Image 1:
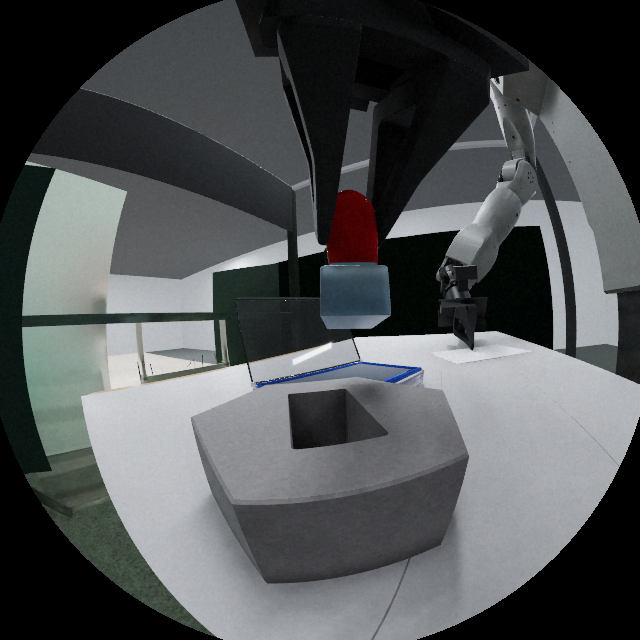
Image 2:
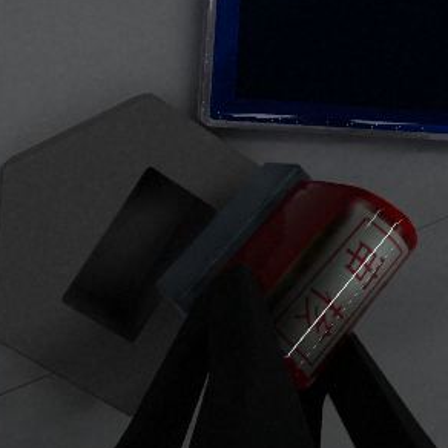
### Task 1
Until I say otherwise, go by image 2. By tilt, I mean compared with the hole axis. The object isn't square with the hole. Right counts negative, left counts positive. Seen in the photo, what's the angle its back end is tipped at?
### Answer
-7°
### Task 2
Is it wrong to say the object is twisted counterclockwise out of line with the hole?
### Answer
Yes
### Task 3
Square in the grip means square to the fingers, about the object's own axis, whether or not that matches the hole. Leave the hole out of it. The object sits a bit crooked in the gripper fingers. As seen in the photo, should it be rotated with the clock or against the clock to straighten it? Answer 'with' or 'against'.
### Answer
against
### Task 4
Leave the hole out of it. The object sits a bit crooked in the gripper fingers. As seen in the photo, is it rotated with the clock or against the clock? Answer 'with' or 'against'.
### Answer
with
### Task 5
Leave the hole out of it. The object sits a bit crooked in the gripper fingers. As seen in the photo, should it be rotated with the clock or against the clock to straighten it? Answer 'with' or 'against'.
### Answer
against
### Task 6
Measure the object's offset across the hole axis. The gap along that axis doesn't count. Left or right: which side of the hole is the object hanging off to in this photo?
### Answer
right
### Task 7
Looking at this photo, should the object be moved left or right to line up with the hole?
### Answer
It should be moved left.
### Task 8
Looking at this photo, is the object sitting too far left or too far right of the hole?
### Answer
It's sitting too far right.
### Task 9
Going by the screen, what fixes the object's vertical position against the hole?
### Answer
Bring it lower
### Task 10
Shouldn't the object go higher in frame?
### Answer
No
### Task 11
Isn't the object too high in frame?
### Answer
Yes
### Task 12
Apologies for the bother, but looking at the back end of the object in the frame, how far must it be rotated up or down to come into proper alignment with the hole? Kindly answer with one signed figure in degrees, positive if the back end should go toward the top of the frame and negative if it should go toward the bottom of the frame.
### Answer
-3°
